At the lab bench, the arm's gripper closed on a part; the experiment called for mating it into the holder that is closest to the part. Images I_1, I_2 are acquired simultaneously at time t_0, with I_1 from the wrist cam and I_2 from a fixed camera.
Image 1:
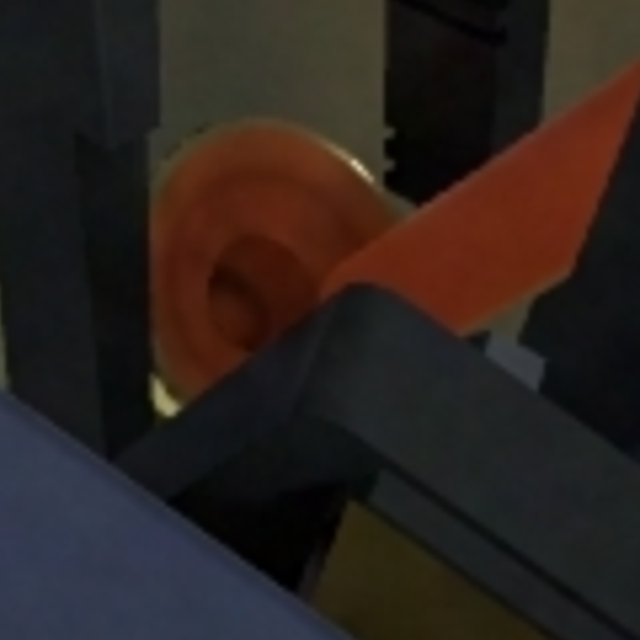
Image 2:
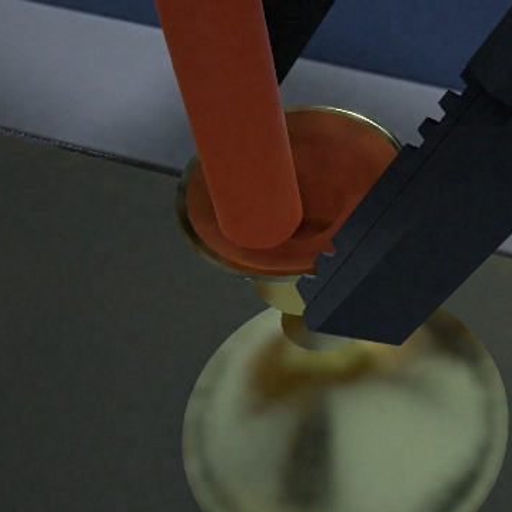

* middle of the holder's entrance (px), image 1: (285, 281)
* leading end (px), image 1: (365, 318)
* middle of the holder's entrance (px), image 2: (295, 183)
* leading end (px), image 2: (262, 221)
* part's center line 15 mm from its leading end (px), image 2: (241, 138)
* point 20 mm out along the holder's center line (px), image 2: (272, 74)
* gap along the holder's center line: 1.3 mm
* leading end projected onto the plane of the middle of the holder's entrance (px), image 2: (263, 227)
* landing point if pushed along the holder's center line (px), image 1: (359, 321)

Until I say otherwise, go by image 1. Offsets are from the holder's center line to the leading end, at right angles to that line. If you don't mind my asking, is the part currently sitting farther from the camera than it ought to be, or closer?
farther

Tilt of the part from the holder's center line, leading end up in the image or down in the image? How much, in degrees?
down, 1°

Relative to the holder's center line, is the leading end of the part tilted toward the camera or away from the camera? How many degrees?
away, 2°

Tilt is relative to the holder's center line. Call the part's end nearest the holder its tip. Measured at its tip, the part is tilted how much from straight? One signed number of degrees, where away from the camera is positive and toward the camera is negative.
+2°
